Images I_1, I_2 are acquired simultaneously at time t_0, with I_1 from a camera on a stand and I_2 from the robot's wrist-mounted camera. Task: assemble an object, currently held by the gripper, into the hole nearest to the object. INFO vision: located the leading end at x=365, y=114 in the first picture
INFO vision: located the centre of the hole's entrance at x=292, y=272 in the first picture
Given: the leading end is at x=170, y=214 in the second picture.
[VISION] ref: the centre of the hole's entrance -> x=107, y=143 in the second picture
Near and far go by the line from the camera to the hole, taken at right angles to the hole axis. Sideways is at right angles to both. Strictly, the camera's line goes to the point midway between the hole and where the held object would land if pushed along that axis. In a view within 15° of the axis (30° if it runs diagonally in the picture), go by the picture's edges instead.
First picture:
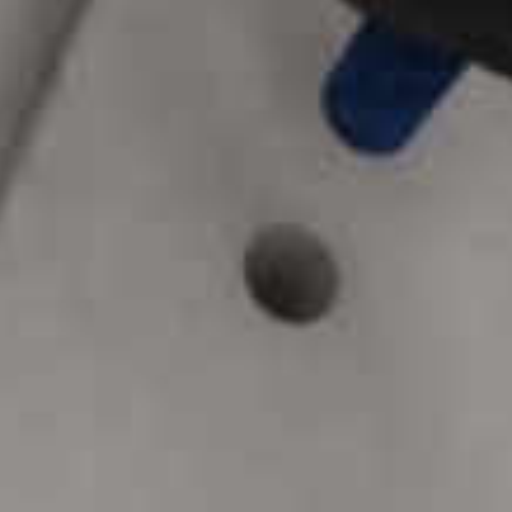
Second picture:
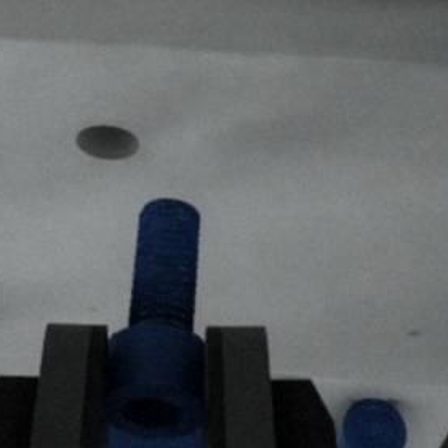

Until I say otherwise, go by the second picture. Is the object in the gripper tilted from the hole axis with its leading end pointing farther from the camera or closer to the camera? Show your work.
If it were straight, the object would be seen about 62° from end-on
It's seen about 52° from end-on
Its rear end leans 62 - 52 = 10° closer to the camera, so its leading end points farther from the camera
Answer: farther
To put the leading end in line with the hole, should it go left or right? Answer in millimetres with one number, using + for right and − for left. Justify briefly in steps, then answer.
Leading end at x=170, y=214, hole at x=107, y=143
Gap along the axis ≈ 11.2 mm
Pushed straight in, it lands at x=176, y=142
Its miss has a component of 67.9 px right
Scale that way ≈ 7.12 px/mm
Offset = 67.9 / 7.12 = 9.5 mm
Answer: -9.5
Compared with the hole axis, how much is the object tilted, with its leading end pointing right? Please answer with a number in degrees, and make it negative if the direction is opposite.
0
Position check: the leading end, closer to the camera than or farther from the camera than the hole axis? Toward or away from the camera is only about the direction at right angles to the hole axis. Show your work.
The second picture: leading end at x=170, y=214, hole at x=107, y=143
The first picture: leading end at x=365, y=114, hole at x=292, y=272
Let g be the gap along the axis, d the offset away from the second picture's camera, and s the offset to the right in the second picture
s ≈ 9.5 mm
In the second picture it looks 8.3 mm out along the axis: 0.85 g + 0.52 d - 0.02 s = 8.3
In the first picture it looks -6.6 mm across the axis (down is positive): 0.87 d - 0.5 s = -6.6
Solving: g = 11.3 mm, d = -2.1 mm
Answer: closer
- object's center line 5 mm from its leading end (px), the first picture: x=389, y=78
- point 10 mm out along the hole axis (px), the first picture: x=352, y=227
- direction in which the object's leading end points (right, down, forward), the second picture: [0.06, -0.67, 0.74]
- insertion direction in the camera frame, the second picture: [0.07, -0.78, 0.62]
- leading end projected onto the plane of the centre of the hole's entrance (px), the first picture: x=300, y=172
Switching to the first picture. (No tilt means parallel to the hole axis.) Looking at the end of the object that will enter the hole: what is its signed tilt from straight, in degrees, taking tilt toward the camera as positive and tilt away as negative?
-5°
